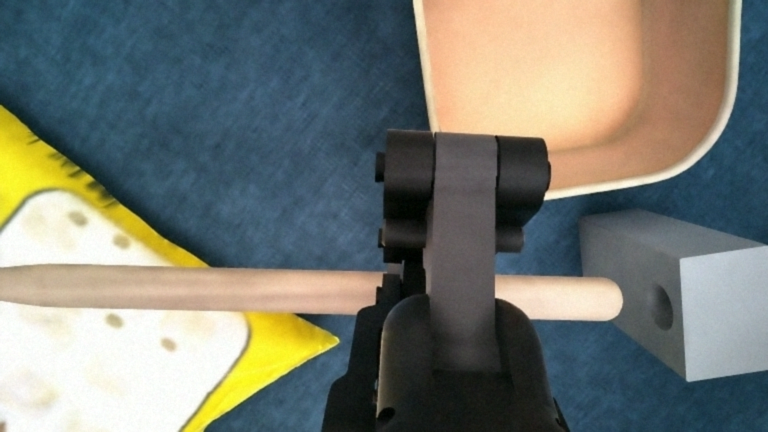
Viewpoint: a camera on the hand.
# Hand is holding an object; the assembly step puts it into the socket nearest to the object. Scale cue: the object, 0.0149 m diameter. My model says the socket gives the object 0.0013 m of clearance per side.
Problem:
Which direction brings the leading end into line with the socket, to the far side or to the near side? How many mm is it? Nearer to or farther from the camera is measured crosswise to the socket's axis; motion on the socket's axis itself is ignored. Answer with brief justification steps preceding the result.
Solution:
Leading end at (617, 299), socket at (659, 306)
Gap along the axis ≈ 19.0 mm
Pushed straight in, it lands at (670, 291)
Its miss has a component of 14.4 px to the near side
Scale that way ≈ 1.37 px/mm
Offset = 14.4 / 1.37 = 10.5 mm
Answer: 10.5 mm to the far side
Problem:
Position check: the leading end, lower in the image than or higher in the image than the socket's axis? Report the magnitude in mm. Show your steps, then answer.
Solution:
Leading end at (617, 299), socket at (659, 306)
Gap along the axis ≈ 19.0 mm
Pushed straight in, it lands at (670, 291)
Its miss has a component of 13.6 px toward the top of the picture
Scale that way ≈ 2.87 px/mm
Offset = 13.6 / 2.87 = 4.7 mm
Answer: 4.7 mm higher
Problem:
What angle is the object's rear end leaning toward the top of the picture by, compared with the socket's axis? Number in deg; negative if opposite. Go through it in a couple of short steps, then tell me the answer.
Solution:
Leading end at (617, 299)
50 mm back along its center line: (476, 295)
If it were straight, that would be at (476, 320)
The difference has a component of 23.7 px toward the top of the picture
At about 2.93 px/mm, that's 23.7 / 2.93 = 8.1 mm
Its rear end leans asin(8.1 / 50) = 9° that way, so its leading end points toward the bottom of the picture
Answer: 9
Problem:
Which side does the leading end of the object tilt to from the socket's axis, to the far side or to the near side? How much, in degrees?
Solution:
6° to the far side
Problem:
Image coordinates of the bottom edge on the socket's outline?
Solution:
(666, 330)
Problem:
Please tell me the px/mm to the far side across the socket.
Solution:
1.3
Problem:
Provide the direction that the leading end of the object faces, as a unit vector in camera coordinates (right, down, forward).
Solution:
[1.00, 0.04, 0.07]
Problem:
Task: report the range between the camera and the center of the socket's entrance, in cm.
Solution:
22.3 cm
